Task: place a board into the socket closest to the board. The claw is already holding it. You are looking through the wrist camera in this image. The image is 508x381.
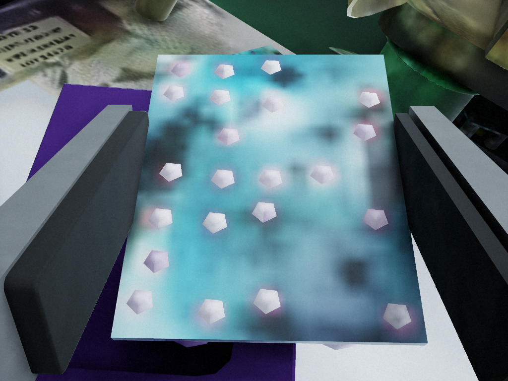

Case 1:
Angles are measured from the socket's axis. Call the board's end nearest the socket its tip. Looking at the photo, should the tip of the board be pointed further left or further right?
It should be pointed further left.
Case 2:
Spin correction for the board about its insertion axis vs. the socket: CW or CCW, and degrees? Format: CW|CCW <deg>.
CW 1.9
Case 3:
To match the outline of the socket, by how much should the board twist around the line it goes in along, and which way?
Clockwise, 1.9°.
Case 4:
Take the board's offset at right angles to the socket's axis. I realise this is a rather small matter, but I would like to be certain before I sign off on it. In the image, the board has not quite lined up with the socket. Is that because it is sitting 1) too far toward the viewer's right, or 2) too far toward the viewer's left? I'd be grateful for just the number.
1
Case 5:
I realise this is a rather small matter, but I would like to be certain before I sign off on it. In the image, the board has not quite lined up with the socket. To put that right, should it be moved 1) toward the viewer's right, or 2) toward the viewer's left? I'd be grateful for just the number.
2
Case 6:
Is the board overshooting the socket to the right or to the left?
right
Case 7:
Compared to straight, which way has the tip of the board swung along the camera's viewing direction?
Away from the camera
